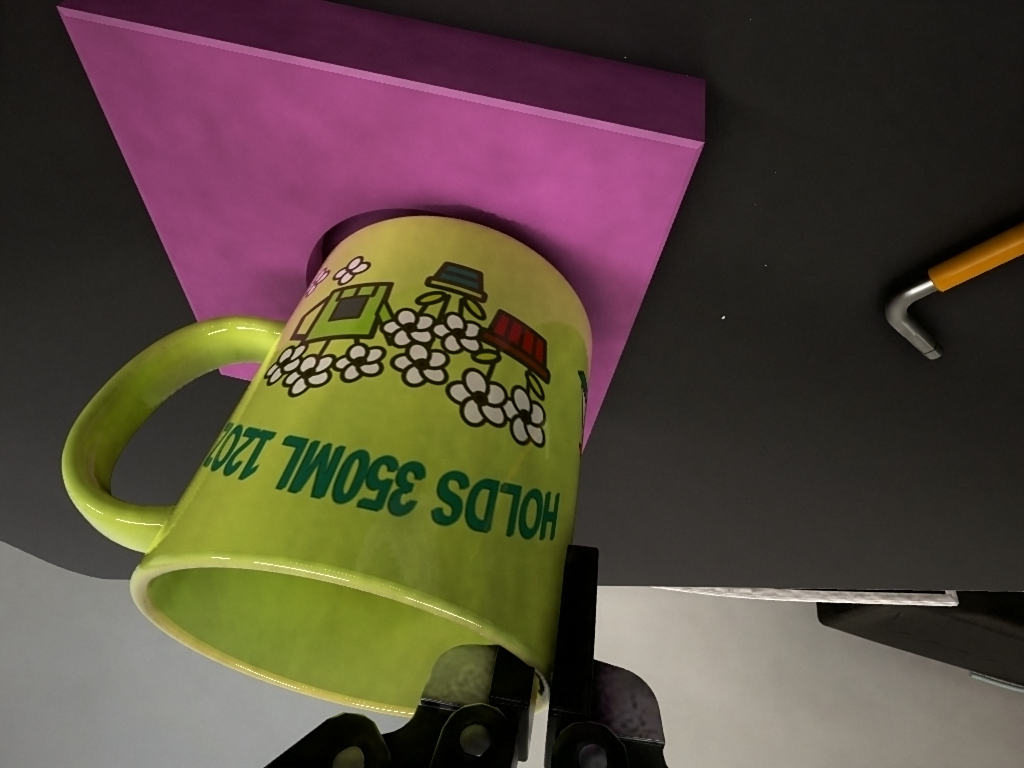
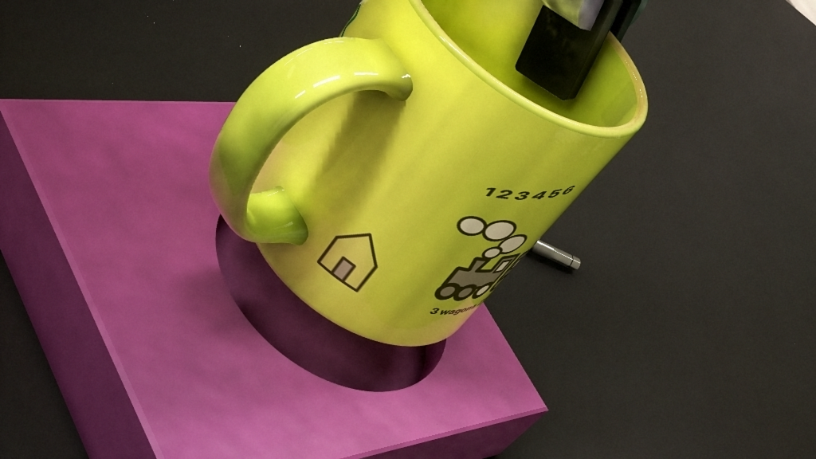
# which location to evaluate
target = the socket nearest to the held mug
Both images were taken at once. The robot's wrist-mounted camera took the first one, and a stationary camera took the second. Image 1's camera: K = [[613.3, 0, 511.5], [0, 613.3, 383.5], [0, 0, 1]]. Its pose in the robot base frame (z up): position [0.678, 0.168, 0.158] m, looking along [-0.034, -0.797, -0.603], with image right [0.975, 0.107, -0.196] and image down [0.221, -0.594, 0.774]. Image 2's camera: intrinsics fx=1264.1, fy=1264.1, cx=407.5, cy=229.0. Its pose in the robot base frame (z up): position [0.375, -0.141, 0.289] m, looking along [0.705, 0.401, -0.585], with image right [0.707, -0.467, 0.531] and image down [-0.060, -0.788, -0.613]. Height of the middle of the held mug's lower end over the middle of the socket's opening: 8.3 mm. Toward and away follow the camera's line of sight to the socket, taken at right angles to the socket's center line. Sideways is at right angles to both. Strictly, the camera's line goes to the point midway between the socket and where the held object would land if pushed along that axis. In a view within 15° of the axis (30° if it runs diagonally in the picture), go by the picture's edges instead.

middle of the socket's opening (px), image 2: (335, 278)
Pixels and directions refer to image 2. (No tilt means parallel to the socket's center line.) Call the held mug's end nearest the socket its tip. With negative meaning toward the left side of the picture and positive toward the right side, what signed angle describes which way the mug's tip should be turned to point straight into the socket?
-2°
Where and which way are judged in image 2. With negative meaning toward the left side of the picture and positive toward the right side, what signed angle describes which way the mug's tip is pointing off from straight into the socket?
+2°
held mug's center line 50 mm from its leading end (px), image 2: (440, 138)
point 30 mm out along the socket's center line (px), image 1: (407, 395)
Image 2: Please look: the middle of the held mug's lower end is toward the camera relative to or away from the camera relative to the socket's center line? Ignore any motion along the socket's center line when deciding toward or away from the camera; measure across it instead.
away
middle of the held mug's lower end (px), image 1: (453, 332)
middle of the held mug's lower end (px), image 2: (358, 245)
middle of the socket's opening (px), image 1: (435, 321)
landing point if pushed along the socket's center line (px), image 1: (460, 313)
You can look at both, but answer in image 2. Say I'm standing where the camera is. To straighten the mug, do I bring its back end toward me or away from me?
Toward
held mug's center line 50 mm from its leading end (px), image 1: (408, 470)
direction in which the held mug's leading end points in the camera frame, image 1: [0.17, -0.74, 0.65]
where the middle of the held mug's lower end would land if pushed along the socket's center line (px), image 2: (345, 261)
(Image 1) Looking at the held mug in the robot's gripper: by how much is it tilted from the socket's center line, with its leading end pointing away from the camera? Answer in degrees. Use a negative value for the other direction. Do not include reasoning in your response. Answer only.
+3
